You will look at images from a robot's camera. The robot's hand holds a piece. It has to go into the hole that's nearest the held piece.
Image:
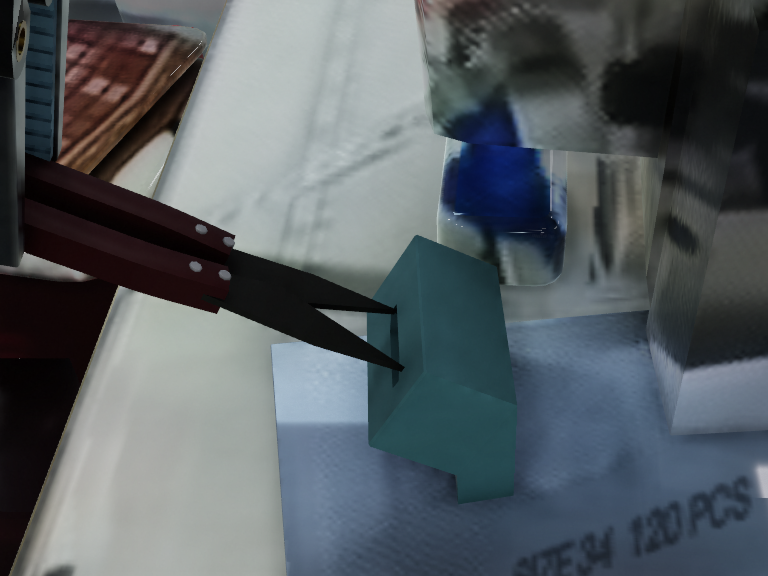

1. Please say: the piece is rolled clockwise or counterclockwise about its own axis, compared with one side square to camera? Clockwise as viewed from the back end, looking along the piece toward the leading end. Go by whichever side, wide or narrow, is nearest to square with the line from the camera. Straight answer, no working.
clockwise

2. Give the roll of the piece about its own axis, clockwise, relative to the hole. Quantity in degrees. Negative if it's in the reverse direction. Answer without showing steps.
-7

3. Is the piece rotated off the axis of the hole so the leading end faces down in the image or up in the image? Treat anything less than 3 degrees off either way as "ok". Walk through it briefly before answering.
Leading end at (399, 339)
50 mm back along its center line: (198, 266)
If it were straight, that would be at (198, 266)
The difference has a component of 0.6 px down in the image
At about 4.55 px/mm, that's 0.6 / 4.55 = 0.1 mm
Its back end leans asin(0.1 / 50) = 0° that way
Final answer: ok

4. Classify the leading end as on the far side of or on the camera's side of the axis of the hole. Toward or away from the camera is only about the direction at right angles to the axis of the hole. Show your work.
Leading end at (399, 339), hole at (394, 345)
Gap along the axis ≈ 0.2 mm
Pushed straight in, it lands at (400, 340)
Its miss has a component of 3.4 px towards the camera
Scale that way ≈ 1.46 px/mm
Offset = 3.4 / 1.46 = 2.3 mm
Final answer: camera's side

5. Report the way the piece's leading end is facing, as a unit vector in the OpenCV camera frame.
[0.89, 0.34, 0.31]
